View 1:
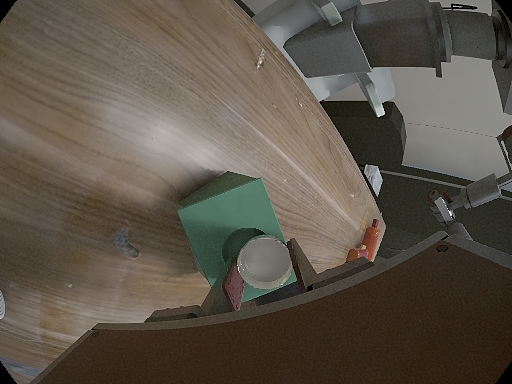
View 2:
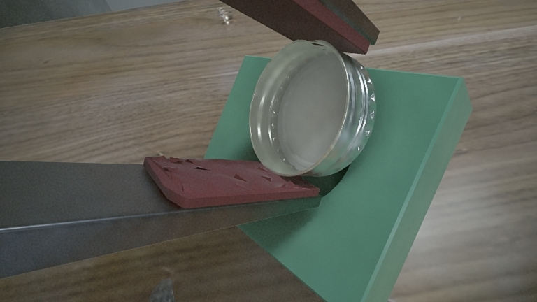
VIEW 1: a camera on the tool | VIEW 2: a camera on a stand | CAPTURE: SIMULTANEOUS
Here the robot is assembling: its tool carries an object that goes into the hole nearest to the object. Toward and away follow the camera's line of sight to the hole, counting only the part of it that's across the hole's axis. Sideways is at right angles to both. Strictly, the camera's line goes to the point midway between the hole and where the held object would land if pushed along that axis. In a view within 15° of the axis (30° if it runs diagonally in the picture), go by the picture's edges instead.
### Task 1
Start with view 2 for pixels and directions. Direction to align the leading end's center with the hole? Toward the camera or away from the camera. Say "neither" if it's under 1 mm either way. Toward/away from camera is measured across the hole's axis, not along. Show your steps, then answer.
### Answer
View 2: leading end at (320, 116), hole at (298, 145)
View 1: leading end at (265, 259), hole at (248, 253)
Let g be the gap along the axis, d the offset away from view 2's camera, and s the offset downward in view 2
s ≈ -11.7 mm
In view 2 it looks -2.5 mm out along the axis: 0.61 g + 0.78 d + 0.08 s = -2.5
In view 1 it looks 7.2 mm out along the axis: 0.31 g - 0.95 d + 0.01 s = 7.2
Solving: g = 5.1 mm, d = -6.0 mm
Final answer: Away
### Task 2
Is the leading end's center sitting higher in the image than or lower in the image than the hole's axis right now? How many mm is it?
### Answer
Higher, 11.7 mm
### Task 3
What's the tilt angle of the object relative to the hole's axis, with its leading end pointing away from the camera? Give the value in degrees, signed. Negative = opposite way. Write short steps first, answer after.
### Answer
If it were straight, the object would be seen about 37° from end-on
It's seen about 41° from end-on
Its back end leans 41 - 37 = 4° away from the camera, so its leading end points toward the camera
Final answer: -4
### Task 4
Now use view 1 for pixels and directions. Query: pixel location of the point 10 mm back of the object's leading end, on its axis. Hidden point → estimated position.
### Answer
(265, 263)
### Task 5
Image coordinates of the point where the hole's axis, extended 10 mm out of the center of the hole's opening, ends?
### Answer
(249, 257)
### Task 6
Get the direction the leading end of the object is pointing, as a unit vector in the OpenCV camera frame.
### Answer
[0.09, 0.02, 1.00]
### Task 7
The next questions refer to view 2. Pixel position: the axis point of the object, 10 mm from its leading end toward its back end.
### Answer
(298, 109)
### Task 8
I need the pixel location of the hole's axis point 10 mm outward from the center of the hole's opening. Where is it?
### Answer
(281, 137)
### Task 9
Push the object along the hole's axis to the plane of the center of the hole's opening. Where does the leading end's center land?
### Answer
(328, 121)
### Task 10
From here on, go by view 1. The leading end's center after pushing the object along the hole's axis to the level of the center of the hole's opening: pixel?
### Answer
(264, 256)
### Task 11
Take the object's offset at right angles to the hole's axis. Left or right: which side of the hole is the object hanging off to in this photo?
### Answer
right
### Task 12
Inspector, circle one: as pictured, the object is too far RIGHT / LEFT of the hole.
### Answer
Right
